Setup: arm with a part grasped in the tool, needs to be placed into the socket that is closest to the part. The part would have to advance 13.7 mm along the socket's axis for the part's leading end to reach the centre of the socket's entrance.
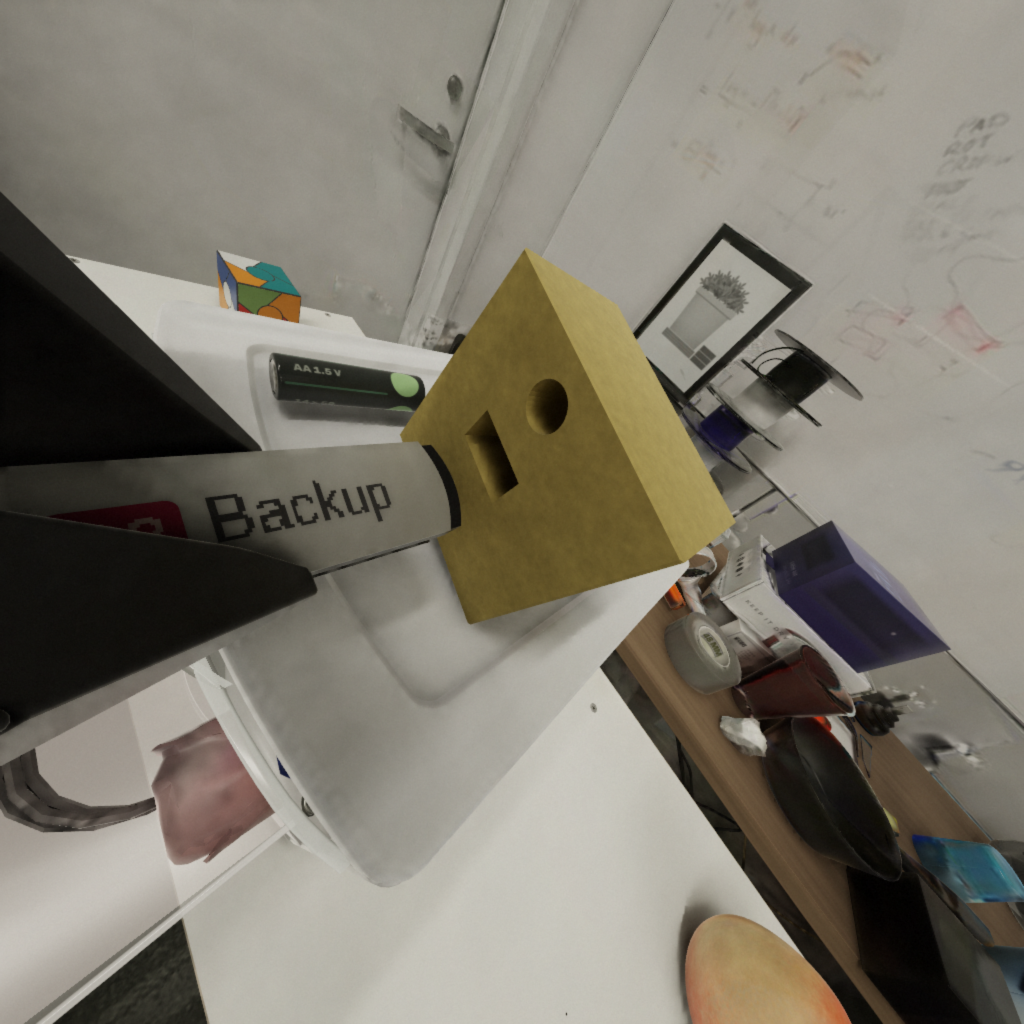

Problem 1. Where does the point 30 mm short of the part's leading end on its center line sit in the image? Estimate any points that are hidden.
(283, 521)
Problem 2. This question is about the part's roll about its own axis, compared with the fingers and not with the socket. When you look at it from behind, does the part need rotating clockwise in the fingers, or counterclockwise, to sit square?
counterclockwise
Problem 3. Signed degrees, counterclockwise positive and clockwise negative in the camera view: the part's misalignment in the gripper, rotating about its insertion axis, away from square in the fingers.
-14°
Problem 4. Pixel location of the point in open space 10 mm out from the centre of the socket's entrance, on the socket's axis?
(456, 458)
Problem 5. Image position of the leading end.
(446, 489)
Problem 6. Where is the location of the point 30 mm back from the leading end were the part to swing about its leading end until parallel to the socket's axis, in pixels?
(280, 509)
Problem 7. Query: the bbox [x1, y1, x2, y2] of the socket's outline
[464, 409, 518, 503]
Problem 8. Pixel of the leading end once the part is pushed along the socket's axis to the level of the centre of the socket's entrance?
(492, 484)
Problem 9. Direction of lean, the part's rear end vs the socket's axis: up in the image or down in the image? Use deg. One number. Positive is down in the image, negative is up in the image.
3
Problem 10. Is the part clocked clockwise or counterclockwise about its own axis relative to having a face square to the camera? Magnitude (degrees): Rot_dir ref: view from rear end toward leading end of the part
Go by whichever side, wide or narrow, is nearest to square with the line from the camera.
Counterclockwise, 15 degrees
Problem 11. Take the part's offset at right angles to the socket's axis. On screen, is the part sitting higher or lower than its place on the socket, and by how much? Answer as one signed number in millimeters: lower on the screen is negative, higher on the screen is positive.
-7 mm
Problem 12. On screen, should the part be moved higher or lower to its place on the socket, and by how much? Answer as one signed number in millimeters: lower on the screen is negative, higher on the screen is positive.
+7 mm
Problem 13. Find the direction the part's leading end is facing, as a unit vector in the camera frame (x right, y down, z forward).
[0.69, -0.21, 0.69]
